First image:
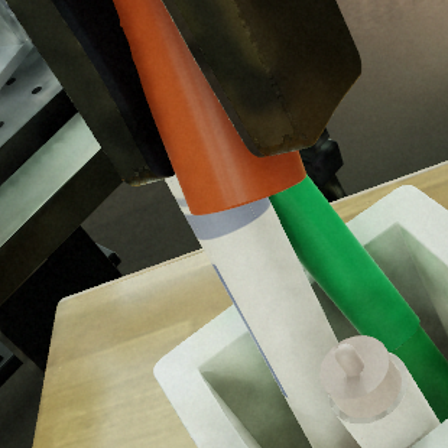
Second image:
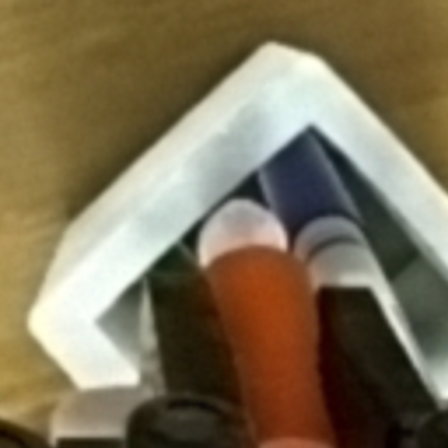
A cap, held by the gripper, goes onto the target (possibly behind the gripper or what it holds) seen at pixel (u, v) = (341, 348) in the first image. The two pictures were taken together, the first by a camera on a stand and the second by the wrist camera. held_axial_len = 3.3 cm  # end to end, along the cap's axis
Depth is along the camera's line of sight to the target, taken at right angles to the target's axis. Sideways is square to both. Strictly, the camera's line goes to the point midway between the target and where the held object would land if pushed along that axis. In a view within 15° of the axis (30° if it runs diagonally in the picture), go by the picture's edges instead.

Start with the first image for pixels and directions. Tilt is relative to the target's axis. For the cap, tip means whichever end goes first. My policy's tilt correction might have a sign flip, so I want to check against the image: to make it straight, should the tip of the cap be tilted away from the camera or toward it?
The tip should be tilted away from the camera.
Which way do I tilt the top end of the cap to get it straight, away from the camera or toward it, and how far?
Toward the camera, 26 degrees
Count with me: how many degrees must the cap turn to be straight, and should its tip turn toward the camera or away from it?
26 degrees, away from the camera.
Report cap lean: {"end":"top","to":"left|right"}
{"end":"top","to":"right"}
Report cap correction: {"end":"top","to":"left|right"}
{"end":"top","to":"left"}
